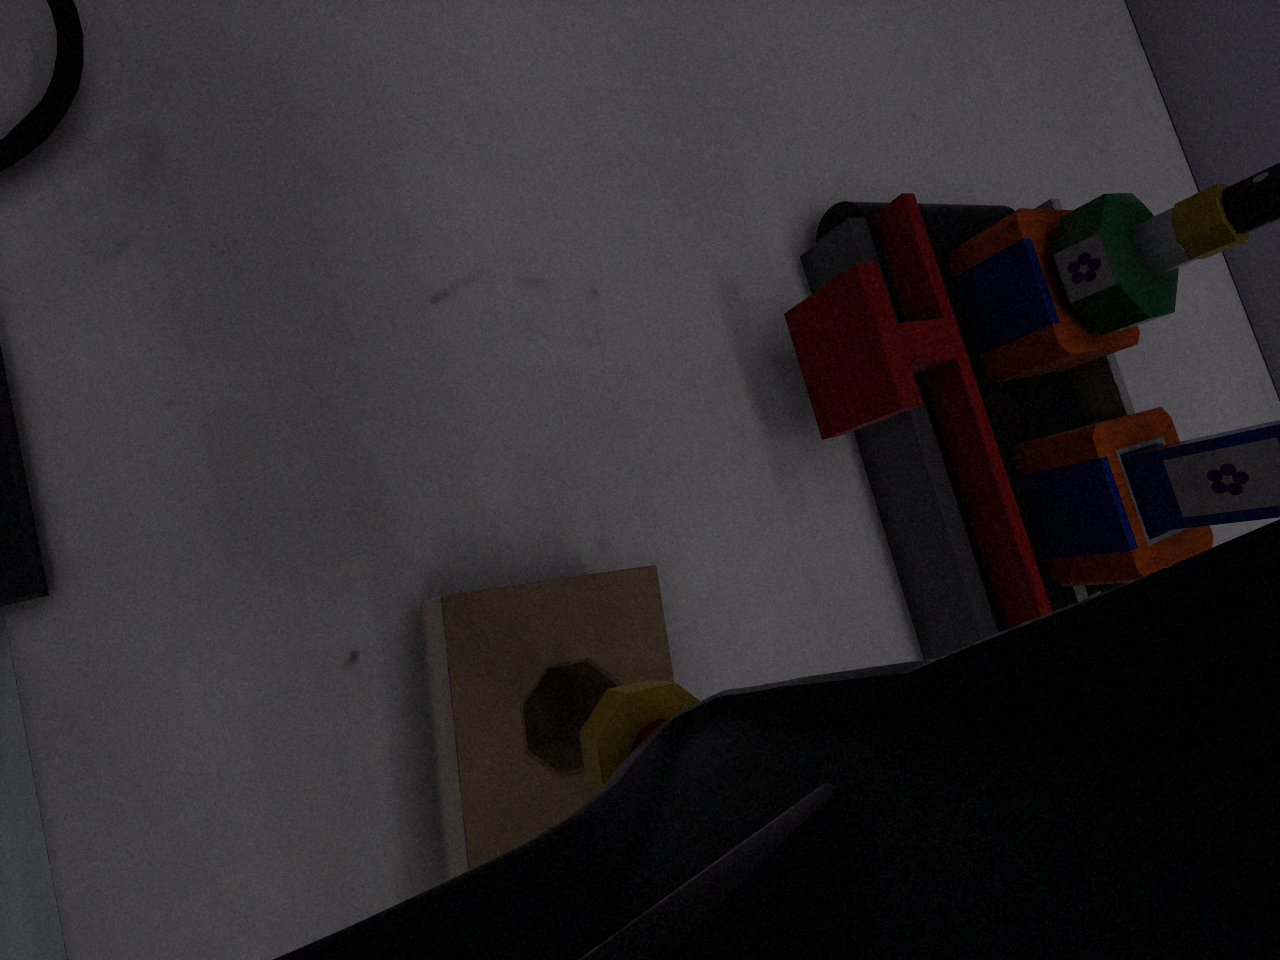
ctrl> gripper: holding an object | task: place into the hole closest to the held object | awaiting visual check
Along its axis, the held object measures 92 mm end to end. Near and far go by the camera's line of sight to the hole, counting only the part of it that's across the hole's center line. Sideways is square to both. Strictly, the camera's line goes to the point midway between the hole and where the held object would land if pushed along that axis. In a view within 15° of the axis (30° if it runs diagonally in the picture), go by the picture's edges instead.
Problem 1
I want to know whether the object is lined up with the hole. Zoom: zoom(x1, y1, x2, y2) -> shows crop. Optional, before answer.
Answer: zoom(480, 620, 720, 860)
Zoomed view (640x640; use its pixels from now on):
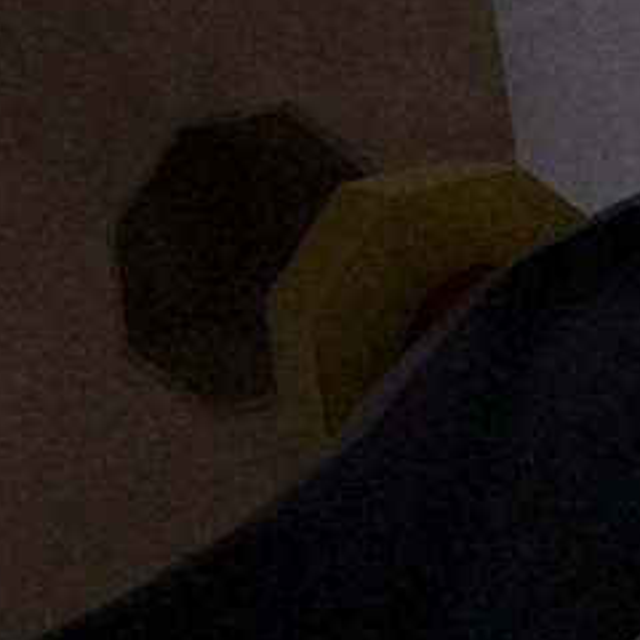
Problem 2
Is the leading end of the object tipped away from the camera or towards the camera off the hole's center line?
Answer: away
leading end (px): [355, 300]
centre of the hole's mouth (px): [253, 257]
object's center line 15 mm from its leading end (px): [414, 326]
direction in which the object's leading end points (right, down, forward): [-0.31, 0.25, 0.92]
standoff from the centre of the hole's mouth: 24.5 mm
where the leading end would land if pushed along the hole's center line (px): [250, 259]
